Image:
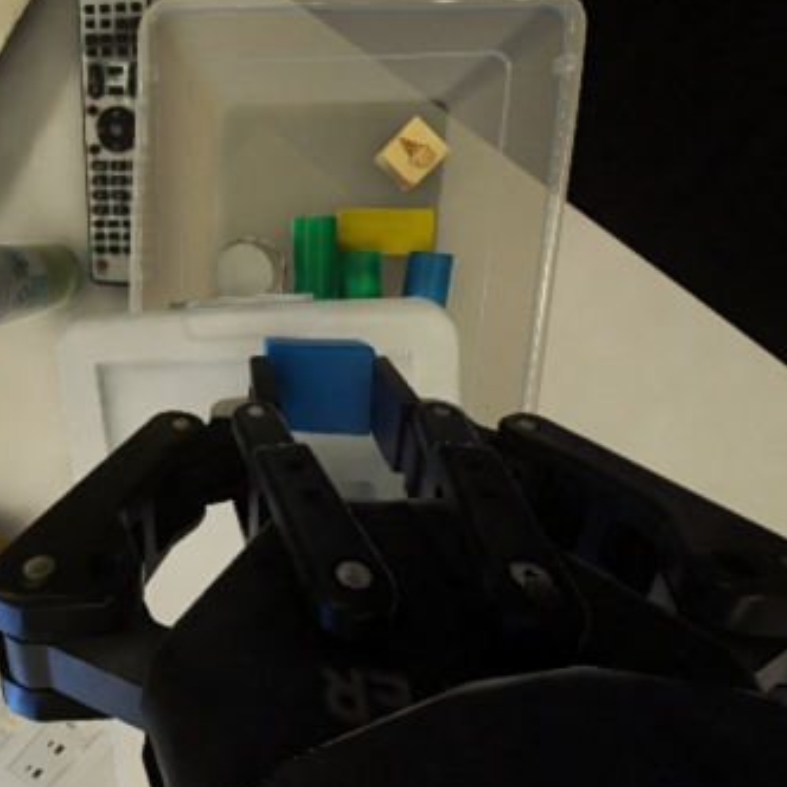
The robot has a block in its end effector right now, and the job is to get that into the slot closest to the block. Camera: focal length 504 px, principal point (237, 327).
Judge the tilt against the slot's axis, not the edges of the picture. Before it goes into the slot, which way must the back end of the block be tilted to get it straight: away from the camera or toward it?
The back end must be tilted 2° toward the camera.

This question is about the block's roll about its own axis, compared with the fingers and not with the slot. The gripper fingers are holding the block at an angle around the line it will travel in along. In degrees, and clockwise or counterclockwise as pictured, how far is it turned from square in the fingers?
7 degrees, clockwise

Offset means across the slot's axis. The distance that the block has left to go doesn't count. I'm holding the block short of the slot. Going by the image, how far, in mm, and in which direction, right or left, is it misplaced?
6.7 mm, left

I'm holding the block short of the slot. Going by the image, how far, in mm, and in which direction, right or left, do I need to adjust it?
6.7 mm, right

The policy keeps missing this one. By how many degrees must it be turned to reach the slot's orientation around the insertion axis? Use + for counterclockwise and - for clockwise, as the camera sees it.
8°

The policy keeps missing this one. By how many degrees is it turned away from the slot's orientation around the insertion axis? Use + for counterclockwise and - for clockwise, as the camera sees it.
-8°

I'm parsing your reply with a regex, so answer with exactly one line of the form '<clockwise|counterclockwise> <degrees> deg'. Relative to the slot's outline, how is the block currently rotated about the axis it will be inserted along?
clockwise 8 deg

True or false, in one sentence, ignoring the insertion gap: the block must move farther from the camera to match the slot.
False, it must not move farther from the camera.

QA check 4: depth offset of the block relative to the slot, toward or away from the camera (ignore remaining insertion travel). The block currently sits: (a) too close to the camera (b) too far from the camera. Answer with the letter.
b

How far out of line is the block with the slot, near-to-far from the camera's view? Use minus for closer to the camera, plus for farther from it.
+5.1 mm
